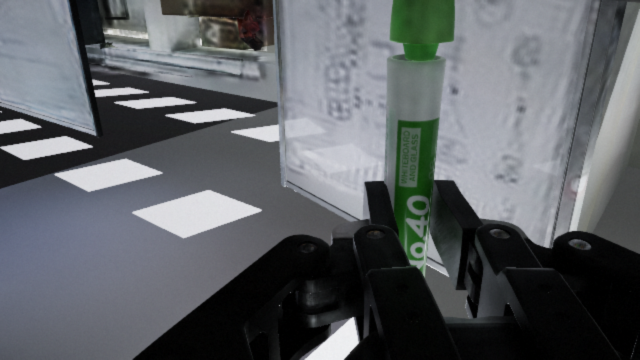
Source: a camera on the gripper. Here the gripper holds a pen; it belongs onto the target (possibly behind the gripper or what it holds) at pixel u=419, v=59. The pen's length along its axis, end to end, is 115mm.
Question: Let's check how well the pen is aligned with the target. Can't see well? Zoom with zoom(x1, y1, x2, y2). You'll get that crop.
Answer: zoom(350, 20, 470, 140)
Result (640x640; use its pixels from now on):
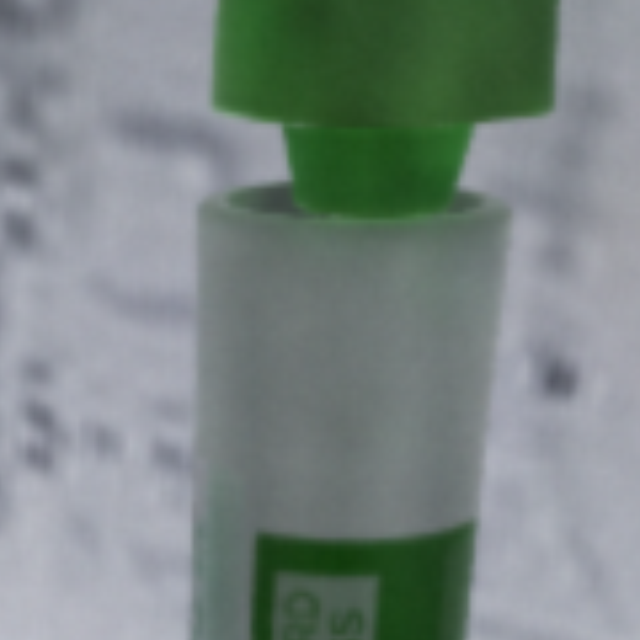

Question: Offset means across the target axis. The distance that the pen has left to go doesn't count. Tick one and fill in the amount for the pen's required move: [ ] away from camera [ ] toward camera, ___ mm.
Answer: Toward camera, 6.7 mm

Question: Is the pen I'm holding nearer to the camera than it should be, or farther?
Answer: It's farther than it should be.

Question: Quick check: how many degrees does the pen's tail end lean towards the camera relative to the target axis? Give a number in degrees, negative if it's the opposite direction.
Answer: 0

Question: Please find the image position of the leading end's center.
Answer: [353, 198]

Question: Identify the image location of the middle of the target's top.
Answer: [372, 208]

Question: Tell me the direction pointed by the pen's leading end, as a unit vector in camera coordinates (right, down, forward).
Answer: [-0.02, -0.92, -0.39]

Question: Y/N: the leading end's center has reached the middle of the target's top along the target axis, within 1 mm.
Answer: yes

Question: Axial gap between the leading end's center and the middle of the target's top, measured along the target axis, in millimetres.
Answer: 0.4 mm

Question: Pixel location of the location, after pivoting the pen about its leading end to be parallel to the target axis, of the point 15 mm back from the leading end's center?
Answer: [338, 449]

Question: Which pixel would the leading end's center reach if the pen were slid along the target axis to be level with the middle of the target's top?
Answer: [354, 191]

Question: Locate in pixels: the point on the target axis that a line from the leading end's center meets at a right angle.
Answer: [372, 216]

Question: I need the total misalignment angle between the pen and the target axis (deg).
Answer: 0
